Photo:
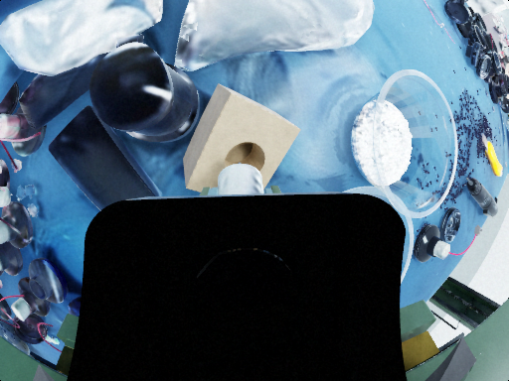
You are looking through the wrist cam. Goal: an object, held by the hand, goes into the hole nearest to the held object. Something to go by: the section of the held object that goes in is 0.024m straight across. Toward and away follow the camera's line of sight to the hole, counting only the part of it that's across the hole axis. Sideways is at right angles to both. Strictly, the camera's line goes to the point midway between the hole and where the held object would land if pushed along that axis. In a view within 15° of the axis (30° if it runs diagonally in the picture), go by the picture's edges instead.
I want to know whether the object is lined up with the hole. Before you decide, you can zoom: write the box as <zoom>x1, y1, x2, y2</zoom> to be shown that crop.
<zoom>200, 120, 300, 220</zoom>
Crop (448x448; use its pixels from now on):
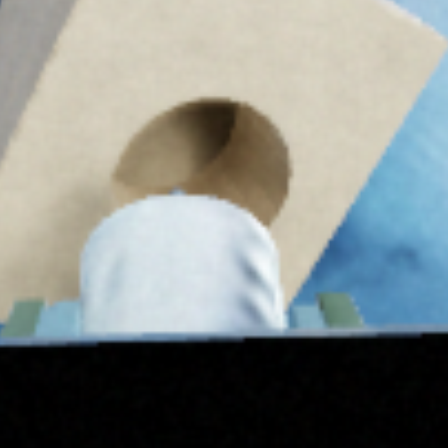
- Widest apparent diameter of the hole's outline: 189 px
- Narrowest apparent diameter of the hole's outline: 159 px

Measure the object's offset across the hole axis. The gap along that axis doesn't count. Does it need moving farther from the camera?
Yes.
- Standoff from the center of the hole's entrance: 1.5 mm

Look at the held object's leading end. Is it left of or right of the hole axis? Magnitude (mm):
3.6 mm left
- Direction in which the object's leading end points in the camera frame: [-0.07, -0.74, 0.67]
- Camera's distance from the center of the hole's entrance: 13.1 cm
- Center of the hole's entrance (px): (203, 185)
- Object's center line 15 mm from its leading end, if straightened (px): (209, 252)
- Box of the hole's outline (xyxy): [110, 98, 291, 266]

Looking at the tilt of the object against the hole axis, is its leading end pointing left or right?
Right
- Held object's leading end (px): (177, 194)
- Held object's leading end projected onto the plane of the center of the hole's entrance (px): (174, 189)
